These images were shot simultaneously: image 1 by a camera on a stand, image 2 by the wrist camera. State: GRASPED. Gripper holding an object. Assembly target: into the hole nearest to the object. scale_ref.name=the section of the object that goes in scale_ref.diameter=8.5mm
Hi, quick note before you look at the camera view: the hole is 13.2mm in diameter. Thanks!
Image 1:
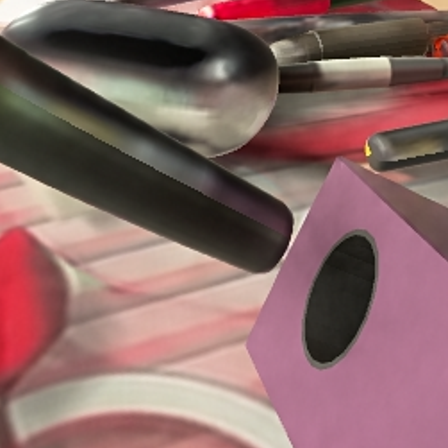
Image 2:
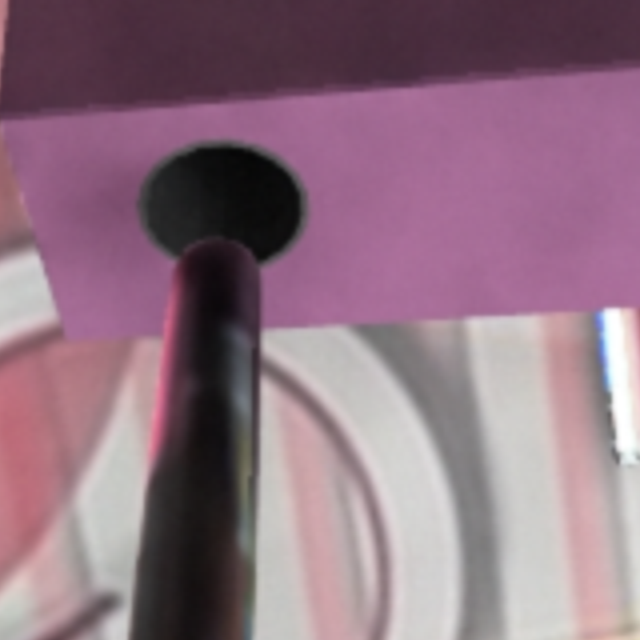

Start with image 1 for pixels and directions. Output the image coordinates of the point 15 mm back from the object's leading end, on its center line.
(140, 174)

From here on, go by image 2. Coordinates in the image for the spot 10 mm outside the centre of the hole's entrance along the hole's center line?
(217, 309)

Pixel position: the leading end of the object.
(218, 264)

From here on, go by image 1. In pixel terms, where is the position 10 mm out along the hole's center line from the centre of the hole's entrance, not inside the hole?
(250, 264)

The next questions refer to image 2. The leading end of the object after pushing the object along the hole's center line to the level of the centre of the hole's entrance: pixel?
(222, 181)

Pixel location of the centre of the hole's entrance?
(223, 210)

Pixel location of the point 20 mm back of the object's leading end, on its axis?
(203, 470)

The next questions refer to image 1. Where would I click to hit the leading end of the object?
(280, 243)

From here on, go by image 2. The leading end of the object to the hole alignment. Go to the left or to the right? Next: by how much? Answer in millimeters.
0 mm

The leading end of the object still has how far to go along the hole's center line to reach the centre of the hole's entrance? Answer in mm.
8 mm

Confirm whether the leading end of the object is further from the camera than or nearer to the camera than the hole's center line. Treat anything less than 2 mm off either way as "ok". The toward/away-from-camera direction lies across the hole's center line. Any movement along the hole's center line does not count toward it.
nearer

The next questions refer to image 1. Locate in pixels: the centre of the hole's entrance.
(337, 298)

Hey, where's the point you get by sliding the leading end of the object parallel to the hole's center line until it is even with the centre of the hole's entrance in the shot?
(352, 273)

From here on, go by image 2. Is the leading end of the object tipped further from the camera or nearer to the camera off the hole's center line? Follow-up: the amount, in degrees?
3.0° further

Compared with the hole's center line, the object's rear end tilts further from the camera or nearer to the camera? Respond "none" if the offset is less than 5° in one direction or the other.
none

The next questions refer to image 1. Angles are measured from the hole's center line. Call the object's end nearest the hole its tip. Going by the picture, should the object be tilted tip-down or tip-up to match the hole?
tip-up

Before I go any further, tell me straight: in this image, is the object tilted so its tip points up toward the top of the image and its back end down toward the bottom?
No
